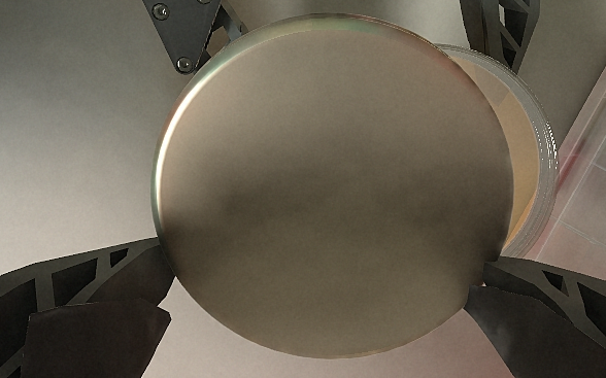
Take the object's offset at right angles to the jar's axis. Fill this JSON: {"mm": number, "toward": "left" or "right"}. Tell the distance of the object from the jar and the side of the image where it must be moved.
{"mm": 32.6, "toward": "right"}
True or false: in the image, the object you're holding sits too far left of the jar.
True
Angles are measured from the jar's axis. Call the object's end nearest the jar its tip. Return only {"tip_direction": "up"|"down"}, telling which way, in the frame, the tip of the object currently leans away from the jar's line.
{"tip_direction": "up"}
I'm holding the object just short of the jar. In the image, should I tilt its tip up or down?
Down
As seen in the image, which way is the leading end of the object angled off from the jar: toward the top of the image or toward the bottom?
top
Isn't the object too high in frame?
No
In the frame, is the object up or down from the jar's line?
It's down from the line in the frame.
